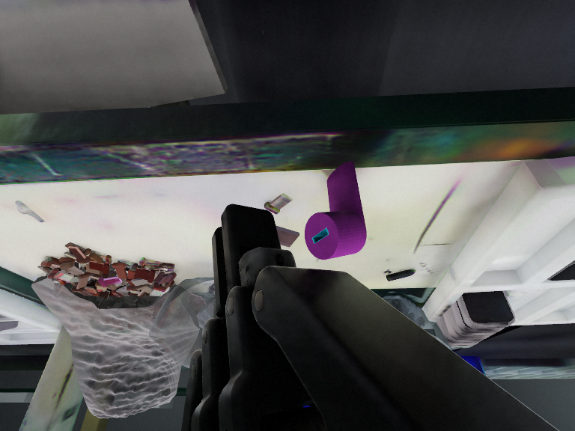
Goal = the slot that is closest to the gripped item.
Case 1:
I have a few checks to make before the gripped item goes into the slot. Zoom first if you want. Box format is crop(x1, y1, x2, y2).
crop(240, 190, 340, 290)
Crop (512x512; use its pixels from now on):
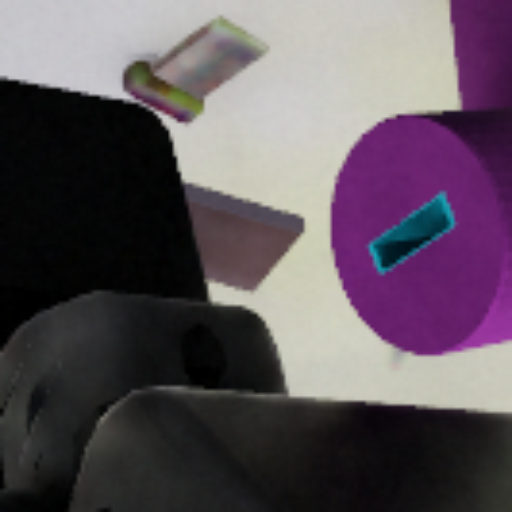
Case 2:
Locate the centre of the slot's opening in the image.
(411, 235)
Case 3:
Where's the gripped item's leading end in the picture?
(278, 256)
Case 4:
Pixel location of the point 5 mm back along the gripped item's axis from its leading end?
(230, 243)
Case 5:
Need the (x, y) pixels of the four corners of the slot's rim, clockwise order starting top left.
(372, 244), (439, 197), (451, 225), (383, 271)
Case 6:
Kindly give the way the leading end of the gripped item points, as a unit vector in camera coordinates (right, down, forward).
[0.89, 0.28, 0.37]
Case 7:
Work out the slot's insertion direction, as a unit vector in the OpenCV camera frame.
[0.78, -0.05, 0.63]
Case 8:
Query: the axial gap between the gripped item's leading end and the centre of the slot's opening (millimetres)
19 mm
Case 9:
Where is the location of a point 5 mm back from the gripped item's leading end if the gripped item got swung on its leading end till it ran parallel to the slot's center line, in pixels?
(236, 262)
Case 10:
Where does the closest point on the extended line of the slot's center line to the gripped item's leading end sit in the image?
(265, 253)
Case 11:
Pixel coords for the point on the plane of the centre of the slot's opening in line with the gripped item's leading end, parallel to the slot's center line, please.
(424, 237)
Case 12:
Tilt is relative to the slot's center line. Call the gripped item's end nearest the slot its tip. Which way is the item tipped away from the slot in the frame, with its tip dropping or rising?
dropping
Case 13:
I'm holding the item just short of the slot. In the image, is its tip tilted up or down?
Down
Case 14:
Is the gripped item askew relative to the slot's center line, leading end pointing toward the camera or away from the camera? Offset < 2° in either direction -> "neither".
Toward
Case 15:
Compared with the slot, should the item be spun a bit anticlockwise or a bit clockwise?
clockwise
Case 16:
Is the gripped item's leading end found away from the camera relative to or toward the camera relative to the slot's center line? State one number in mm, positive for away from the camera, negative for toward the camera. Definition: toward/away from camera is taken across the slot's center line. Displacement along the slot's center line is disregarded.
-2
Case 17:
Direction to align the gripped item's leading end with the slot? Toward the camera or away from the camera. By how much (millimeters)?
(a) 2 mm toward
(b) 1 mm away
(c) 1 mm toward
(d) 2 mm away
d
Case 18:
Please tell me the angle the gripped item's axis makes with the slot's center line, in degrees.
25°
